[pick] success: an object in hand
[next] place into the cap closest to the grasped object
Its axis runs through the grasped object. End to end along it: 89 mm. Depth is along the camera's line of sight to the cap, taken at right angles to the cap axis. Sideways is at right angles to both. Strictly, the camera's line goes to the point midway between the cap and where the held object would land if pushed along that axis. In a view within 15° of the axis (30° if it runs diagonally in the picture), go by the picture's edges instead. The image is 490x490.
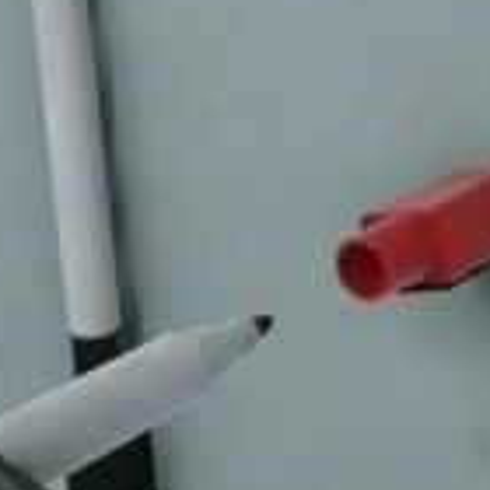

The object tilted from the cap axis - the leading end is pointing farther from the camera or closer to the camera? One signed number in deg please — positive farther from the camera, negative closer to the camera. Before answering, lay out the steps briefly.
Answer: If it were straight, the object would be seen about 44° from end-on
It's seen about 44° from end-on
Its back end leans 44 - 44 = 0°
So: 0
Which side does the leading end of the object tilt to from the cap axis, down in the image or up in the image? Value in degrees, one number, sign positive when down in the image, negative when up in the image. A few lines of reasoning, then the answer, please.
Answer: Leading end at (270, 320)
30 mm back along its center line: (117, 402)
If it were straight, that would be at (115, 401)
The difference has a component of 1.5 px down in the image
At about 8.43 px/mm, that's 1.5 / 8.43 = 0.2 mm
Its back end leans asin(0.2 / 30) = 0° that way
So: 0
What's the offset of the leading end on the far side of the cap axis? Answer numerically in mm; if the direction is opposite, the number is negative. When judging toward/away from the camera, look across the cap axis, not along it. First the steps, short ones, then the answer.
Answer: Leading end at (270, 320), cap at (361, 270)
Gap along the axis ≈ 9.9 mm
Pushed straight in, it lands at (314, 296)
Its miss has a component of 53.7 px farther from the camera
Scale that way ≈ 5.5 px/mm
Offset = 53.7 / 5.5 = 9.8 mm
So: 9.8
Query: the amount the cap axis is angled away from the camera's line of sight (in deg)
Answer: 41°
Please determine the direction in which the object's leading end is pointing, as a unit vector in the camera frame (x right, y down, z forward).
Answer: [0.63, -0.22, 0.75]
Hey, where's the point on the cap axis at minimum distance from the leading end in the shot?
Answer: (317, 293)
